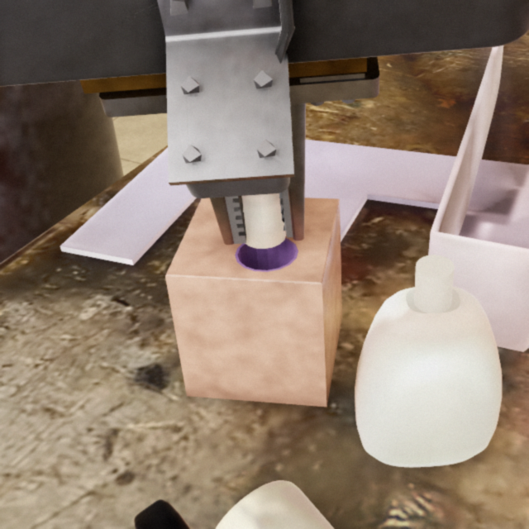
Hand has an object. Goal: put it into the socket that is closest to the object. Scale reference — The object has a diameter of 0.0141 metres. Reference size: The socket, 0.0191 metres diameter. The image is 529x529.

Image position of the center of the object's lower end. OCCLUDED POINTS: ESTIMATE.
(264, 236)
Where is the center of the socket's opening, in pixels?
(266, 253)
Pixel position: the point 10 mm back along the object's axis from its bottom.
(261, 211)
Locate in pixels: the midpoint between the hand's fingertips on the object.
(263, 214)
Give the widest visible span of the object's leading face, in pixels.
43 px
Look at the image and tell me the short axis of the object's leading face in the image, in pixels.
24 px
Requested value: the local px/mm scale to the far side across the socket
1.7
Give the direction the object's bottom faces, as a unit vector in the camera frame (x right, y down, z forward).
[0.08, 0.82, 0.57]
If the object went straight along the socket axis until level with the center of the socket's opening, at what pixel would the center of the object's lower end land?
(265, 249)
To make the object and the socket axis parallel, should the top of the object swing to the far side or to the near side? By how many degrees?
Near side, 1 degree
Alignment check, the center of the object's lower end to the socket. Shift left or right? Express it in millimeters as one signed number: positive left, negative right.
-0.3
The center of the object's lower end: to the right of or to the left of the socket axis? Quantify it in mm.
Left, 0.3 mm
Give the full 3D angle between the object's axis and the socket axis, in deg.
1 degree
